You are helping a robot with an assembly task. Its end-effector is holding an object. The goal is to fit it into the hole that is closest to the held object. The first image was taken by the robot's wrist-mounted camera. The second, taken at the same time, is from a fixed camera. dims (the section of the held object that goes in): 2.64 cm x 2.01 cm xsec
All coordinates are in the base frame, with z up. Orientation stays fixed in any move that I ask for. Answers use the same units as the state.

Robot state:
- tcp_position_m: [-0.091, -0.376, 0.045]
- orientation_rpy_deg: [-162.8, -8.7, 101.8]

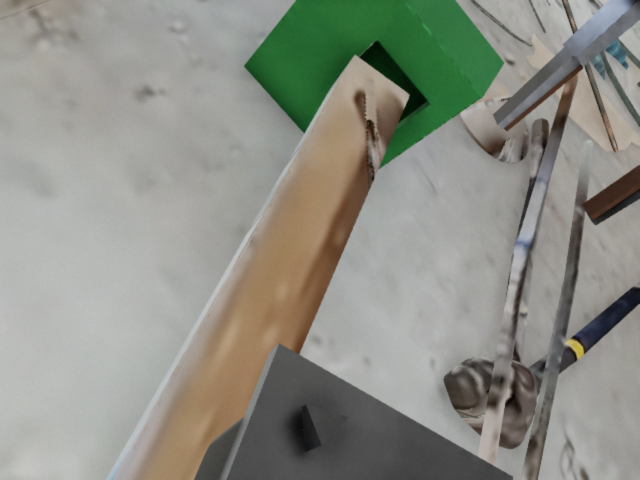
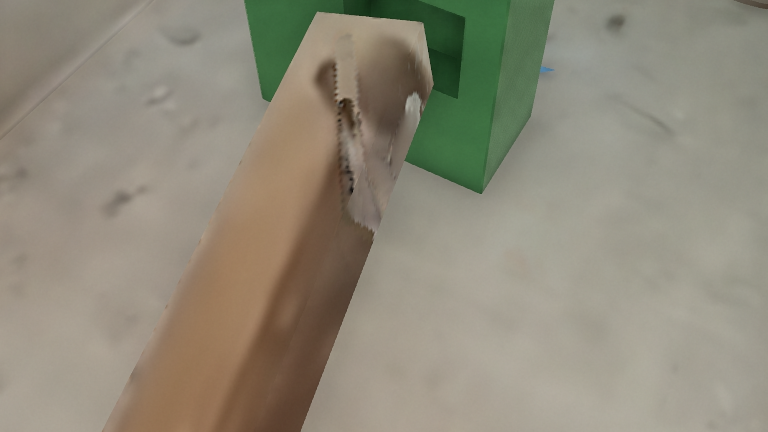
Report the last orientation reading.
[-162.8, -8.7, 101.8]
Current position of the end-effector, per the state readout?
[-0.091, -0.376, 0.045]
